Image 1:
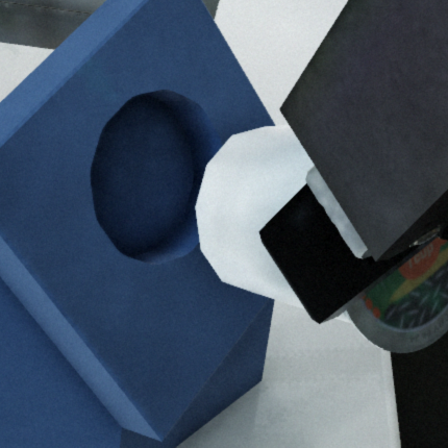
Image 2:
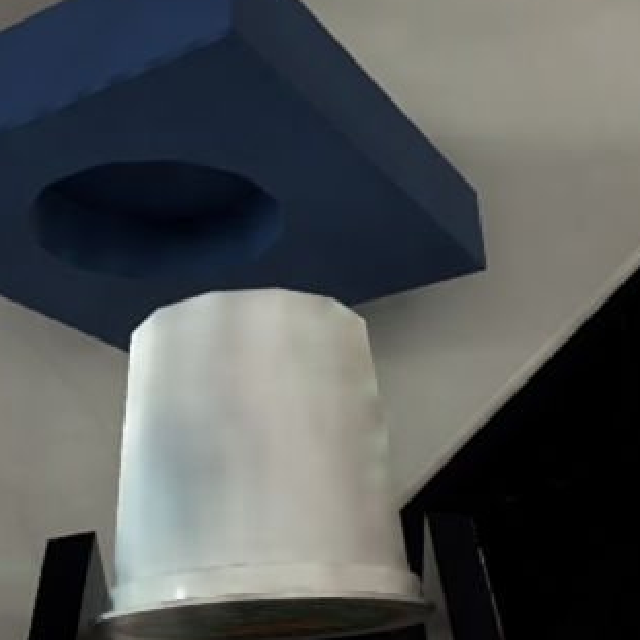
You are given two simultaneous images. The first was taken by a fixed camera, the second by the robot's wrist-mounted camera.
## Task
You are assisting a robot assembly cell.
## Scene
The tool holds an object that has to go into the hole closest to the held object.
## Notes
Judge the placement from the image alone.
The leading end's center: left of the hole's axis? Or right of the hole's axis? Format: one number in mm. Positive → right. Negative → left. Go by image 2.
14.1
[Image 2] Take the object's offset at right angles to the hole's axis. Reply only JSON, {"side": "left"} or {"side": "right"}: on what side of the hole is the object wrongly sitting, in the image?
{"side": "right"}
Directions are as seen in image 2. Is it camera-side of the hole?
No.
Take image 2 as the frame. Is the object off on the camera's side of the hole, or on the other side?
the other side
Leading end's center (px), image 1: [254, 209]
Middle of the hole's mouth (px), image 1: [161, 177]
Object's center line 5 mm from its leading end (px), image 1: [269, 210]
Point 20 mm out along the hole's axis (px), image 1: [220, 182]
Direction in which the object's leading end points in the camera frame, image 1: [-0.69, -0.03, 0.72]
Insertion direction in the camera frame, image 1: [-0.68, -0.04, 0.73]
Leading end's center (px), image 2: [249, 333]
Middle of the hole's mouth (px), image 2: [156, 226]
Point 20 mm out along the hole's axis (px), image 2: [157, 345]
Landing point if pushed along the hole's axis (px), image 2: [246, 249]
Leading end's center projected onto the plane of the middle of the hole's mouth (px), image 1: [209, 204]
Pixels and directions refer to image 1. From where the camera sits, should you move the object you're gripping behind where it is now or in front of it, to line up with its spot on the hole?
In front
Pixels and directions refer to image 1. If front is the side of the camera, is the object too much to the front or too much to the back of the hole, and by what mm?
Too much to the back, 15.7 mm.
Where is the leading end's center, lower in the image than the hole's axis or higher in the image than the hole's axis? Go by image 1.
Lower
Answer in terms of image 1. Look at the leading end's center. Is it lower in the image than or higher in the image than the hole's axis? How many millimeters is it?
Lower, 5.2 mm
